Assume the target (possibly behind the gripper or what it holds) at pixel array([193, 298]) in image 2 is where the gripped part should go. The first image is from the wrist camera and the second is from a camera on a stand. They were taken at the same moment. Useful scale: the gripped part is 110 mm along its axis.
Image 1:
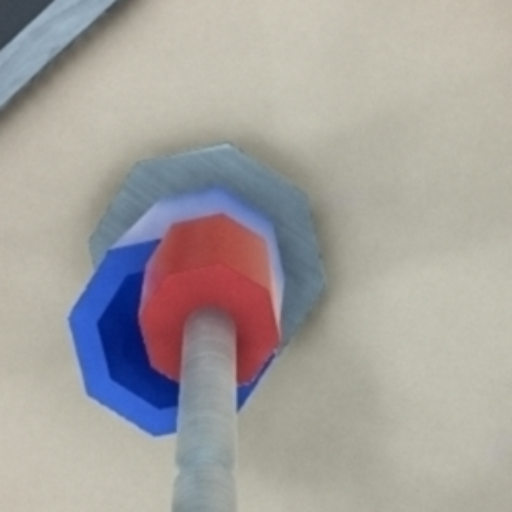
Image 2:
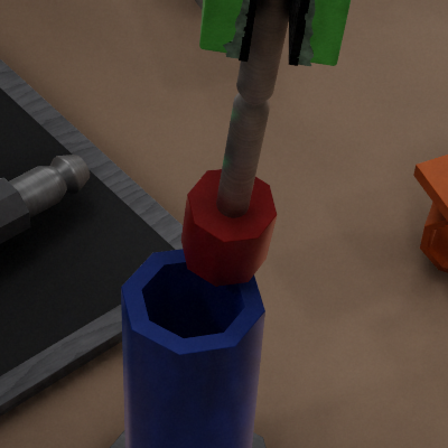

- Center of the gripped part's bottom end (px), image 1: x=211, y=274
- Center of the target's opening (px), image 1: x=171, y=337
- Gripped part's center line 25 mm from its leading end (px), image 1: x=209, y=342
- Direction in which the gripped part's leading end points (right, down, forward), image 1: [-0.01, -0.47, 0.88]
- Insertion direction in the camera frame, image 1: [0.05, -0.27, 0.96]
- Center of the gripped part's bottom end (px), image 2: x=223, y=250
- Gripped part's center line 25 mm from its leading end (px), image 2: x=234, y=194
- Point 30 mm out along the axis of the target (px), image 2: x=196, y=208
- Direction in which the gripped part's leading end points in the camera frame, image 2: [-0.26, 0.41, 0.87]
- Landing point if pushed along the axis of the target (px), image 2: x=222, y=264
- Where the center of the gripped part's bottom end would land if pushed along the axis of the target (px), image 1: x=213, y=269
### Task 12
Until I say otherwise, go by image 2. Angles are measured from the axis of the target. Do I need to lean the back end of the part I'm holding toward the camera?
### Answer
No.
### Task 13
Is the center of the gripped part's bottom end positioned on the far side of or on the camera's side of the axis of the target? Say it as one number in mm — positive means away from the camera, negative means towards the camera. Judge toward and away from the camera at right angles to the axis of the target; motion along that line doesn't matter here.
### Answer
10.6
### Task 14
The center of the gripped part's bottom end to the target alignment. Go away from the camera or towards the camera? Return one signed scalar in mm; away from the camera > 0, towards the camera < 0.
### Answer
-10.6
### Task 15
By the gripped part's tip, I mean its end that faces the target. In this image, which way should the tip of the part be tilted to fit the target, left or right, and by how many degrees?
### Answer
Right, 3 degrees
